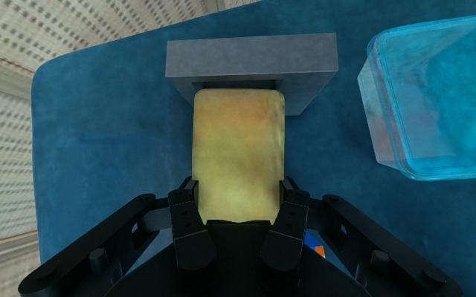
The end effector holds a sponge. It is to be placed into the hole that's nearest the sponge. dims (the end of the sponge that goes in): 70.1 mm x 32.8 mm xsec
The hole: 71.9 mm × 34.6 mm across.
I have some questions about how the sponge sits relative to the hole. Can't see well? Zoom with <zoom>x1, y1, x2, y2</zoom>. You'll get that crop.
<zoom>140, 50, 350, 260</zoom>
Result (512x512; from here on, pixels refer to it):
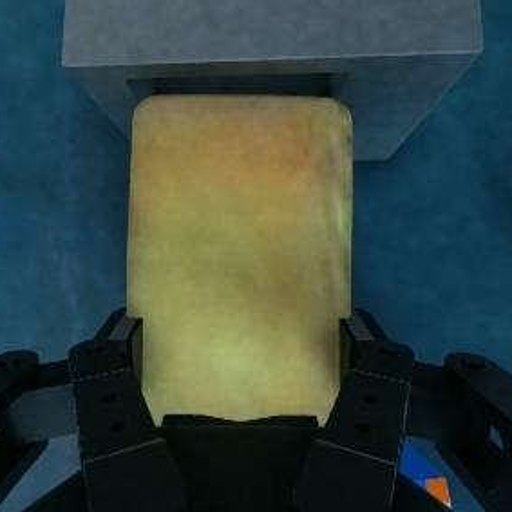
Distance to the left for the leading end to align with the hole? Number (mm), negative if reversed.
+1.0
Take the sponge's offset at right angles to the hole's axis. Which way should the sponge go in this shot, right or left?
It should go left.
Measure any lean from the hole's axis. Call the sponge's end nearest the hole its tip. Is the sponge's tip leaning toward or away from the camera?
It's leaning toward the camera.
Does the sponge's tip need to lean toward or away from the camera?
It needs to lean away from the camera.
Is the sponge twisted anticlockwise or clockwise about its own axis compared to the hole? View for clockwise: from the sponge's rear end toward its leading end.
Clockwise
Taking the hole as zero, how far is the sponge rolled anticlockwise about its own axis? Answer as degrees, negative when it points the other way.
-4
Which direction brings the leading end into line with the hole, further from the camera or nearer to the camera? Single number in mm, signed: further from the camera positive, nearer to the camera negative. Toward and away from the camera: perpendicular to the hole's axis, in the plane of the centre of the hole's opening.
+0.4
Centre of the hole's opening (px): [237, 100]
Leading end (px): [240, 111]
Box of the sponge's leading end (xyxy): [145, 92, 333, 127]
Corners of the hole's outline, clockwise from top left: [122, 79], [349, 71], [332, 117], [151, 122]
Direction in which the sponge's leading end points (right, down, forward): [0.01, -1.00, 0.07]
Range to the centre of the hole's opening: 15.9 cm
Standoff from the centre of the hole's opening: 4.4 mm
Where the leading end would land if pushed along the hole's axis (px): [240, 99]
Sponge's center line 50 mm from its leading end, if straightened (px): [240, 252]
